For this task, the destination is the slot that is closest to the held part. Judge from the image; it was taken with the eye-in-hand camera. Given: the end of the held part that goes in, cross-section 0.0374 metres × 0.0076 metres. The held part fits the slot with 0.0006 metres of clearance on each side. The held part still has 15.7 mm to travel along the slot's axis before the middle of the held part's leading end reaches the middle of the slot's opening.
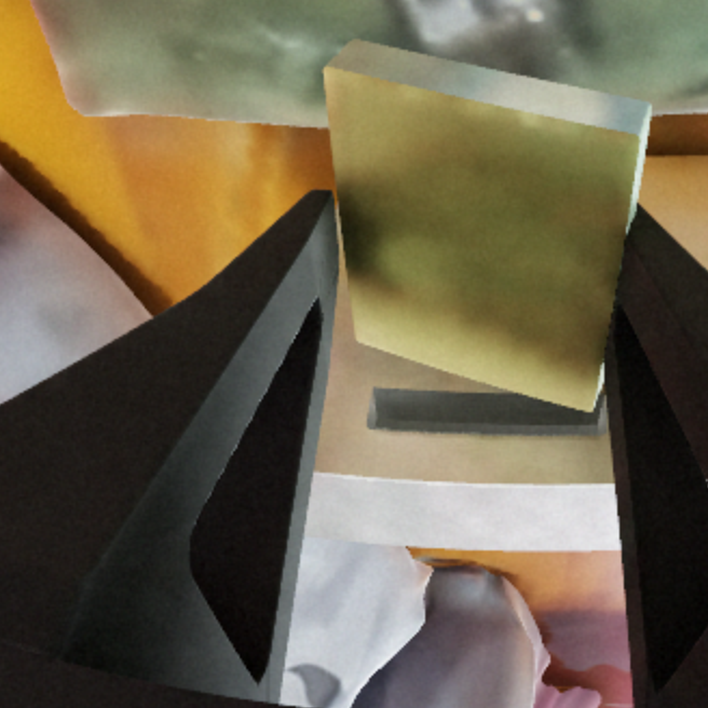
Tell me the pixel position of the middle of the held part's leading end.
[477, 363]
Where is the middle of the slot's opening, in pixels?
[487, 414]
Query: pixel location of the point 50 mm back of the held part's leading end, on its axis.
[483, 91]
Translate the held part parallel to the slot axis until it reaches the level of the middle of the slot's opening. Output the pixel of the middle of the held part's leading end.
[476, 418]
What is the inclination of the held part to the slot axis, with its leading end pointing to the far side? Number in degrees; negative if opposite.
-1
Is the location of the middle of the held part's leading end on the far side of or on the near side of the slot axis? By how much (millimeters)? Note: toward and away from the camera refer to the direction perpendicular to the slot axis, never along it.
near side, 1 mm
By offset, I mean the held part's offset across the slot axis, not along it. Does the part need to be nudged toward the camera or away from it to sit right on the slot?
Away from it
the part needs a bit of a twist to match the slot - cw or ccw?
ccw
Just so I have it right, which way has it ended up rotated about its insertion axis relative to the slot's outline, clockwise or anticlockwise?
Clockwise
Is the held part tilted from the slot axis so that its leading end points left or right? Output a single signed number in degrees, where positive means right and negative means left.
0
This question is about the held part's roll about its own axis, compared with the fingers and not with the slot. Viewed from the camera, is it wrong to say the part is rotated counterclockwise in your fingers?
Yes
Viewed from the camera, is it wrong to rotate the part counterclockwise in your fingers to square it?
No
